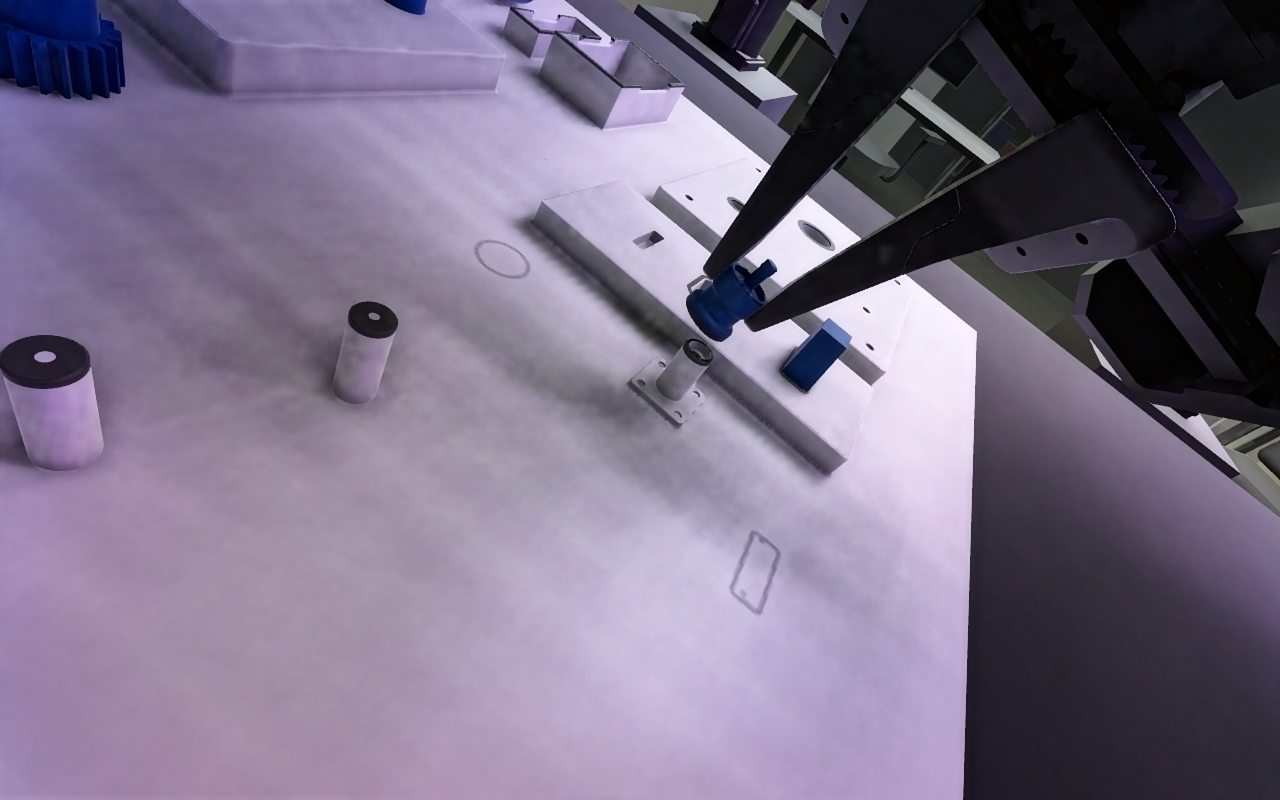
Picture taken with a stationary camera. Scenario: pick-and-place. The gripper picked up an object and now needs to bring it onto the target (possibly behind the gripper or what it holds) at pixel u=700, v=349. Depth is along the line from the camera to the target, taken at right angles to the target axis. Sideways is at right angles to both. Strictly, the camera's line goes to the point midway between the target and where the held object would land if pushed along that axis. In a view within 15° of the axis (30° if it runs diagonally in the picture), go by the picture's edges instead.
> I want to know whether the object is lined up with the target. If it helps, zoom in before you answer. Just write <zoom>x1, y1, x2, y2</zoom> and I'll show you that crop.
<zoom>610, 190, 800, 380</zoom>
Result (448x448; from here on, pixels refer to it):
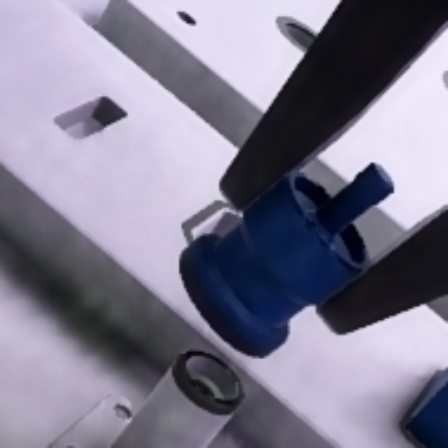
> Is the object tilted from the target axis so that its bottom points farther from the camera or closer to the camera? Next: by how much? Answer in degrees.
closer, 6.8°
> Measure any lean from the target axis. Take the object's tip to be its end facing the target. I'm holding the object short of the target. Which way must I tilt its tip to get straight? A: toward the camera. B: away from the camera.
B
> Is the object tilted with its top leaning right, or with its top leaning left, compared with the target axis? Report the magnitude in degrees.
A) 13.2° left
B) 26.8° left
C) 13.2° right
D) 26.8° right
C
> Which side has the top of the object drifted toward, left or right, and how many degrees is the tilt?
Right, 13.2°
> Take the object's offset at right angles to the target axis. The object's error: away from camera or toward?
Away from the camera.
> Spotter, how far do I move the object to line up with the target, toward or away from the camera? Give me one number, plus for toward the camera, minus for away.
+7 mm
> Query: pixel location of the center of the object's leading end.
x=223, y=304
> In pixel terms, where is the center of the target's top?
x=212, y=377
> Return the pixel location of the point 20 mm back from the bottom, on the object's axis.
x=370, y=187
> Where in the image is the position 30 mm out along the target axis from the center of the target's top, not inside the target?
x=387, y=155
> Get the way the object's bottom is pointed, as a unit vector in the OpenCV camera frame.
[-0.68, 0.52, 0.51]
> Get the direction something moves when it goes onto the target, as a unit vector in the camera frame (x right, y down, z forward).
[-0.47, 0.63, 0.62]
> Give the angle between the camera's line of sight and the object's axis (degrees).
69.0°
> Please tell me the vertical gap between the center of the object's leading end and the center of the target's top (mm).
4 mm
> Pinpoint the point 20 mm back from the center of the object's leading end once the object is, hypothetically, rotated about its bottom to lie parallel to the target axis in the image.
x=332, y=161
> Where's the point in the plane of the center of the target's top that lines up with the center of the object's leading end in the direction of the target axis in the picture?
x=205, y=328
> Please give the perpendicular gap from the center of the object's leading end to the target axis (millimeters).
8 mm
